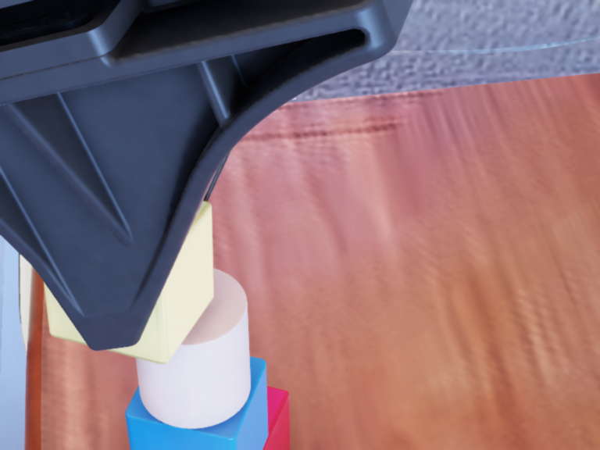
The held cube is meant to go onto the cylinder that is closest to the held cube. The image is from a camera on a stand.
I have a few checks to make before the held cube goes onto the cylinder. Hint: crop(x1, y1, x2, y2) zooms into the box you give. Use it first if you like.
crop(0, 100, 350, 450)
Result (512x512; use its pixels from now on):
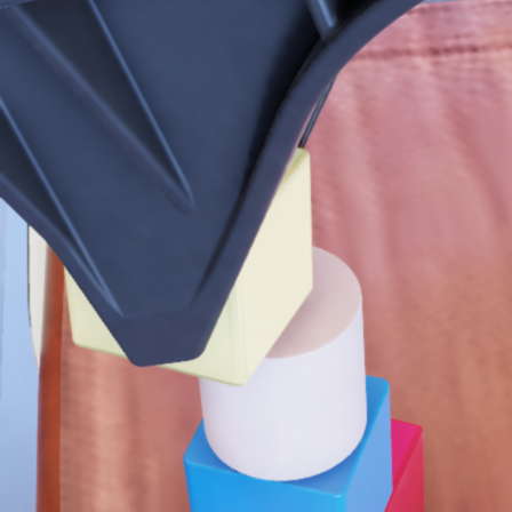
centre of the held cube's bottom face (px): (195, 316)
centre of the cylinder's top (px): (276, 297)
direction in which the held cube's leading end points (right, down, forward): [-0.01, 0.82, 0.57]
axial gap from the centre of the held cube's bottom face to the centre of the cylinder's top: 3.0 mm
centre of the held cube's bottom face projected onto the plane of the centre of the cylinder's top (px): (197, 329)
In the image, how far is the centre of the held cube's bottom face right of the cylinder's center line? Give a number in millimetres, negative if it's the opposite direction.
-13.5
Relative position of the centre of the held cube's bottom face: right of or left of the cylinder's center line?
left
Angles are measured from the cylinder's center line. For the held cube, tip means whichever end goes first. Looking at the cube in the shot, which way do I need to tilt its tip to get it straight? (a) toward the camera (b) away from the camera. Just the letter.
b
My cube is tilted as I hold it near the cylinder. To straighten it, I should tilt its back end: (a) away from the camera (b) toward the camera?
b
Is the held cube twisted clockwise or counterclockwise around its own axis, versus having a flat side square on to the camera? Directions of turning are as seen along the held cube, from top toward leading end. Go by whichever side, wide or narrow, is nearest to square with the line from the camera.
clockwise
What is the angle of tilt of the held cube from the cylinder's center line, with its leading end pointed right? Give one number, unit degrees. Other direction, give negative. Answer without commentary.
-1.7
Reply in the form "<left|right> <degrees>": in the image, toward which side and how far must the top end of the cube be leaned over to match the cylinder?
left 1.7
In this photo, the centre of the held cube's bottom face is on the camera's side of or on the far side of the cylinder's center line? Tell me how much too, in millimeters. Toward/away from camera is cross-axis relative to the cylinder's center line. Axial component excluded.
camera's side, 5.5 mm
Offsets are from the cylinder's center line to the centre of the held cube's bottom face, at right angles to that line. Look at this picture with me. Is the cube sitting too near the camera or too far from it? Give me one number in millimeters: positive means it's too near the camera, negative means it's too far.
+5.5 mm
